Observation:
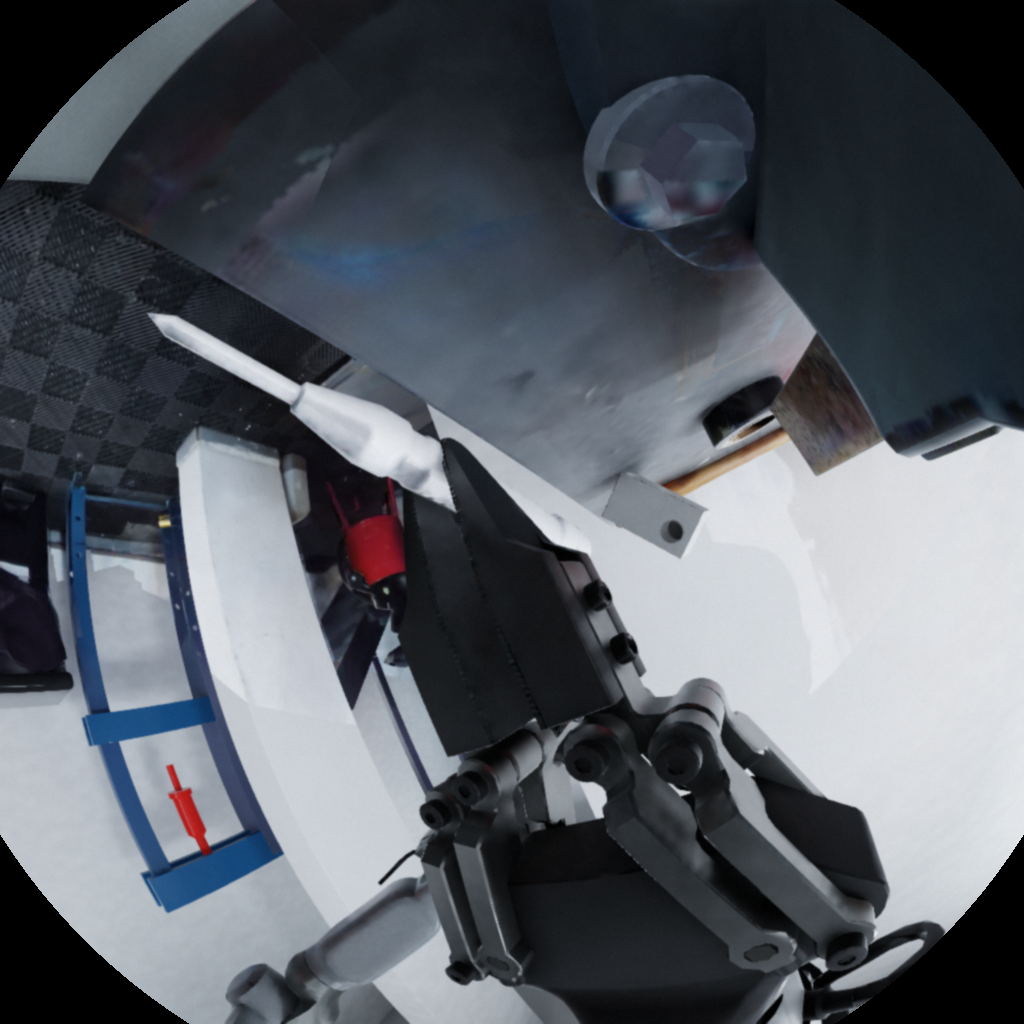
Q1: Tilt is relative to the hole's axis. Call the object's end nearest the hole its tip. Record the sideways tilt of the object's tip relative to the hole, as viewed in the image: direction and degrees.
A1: Right, 8°
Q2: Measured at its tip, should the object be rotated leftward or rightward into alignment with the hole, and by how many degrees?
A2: Leftward, 8°
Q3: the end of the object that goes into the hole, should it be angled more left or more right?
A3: left
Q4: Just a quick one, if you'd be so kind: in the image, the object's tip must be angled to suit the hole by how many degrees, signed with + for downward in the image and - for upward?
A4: -22°
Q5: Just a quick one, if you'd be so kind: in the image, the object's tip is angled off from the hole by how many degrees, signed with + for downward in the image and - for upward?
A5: +22°
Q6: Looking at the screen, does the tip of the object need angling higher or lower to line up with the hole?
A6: Higher
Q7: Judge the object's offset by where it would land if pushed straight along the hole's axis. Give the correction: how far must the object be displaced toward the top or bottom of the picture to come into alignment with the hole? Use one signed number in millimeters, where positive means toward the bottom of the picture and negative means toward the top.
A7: +5.0 mm
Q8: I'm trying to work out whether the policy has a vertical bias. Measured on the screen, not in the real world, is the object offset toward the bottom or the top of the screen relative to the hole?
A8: Top
